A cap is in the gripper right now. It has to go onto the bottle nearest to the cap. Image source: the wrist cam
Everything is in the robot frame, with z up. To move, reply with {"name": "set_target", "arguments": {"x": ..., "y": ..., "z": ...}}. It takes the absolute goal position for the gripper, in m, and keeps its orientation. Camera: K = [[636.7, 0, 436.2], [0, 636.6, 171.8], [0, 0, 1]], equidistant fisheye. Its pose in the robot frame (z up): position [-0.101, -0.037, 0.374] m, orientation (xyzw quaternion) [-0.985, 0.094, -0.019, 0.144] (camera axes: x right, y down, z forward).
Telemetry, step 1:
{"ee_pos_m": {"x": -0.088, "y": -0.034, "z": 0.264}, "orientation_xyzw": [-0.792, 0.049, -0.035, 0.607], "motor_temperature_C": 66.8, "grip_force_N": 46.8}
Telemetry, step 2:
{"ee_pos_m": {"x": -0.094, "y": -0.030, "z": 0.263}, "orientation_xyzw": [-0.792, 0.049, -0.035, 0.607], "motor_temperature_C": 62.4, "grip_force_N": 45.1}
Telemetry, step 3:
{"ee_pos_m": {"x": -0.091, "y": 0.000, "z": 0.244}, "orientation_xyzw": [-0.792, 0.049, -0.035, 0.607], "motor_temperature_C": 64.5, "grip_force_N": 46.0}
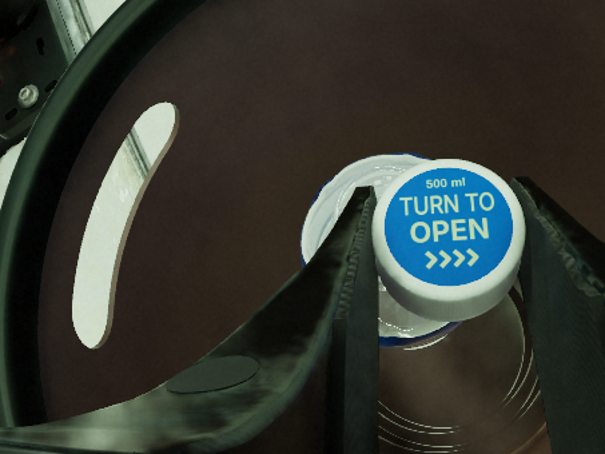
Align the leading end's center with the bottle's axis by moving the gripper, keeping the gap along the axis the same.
{"name": "set_target", "arguments": {"x": -0.103, "y": 0.014, "z": 0.244}}
